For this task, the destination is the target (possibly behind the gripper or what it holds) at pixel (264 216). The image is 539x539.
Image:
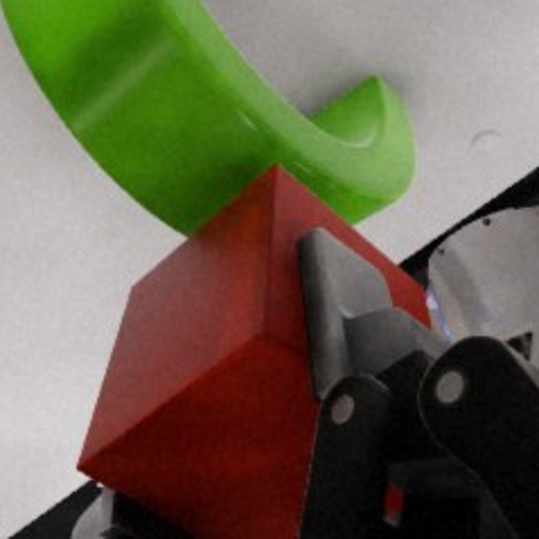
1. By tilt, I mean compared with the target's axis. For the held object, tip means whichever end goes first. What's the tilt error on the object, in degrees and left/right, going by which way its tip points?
8.2° right
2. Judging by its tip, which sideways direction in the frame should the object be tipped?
Left
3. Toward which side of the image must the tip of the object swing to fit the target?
Left
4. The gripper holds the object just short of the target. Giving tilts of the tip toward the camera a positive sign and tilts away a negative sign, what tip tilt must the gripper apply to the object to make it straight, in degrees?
+20.9°
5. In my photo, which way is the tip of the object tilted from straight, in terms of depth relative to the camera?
Away from the camera
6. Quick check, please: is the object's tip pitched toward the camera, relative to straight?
No
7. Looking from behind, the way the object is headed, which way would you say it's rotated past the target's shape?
Counterclockwise.
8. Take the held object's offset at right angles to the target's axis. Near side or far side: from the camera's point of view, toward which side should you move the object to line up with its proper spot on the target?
Near side
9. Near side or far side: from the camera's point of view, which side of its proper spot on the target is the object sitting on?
Far side
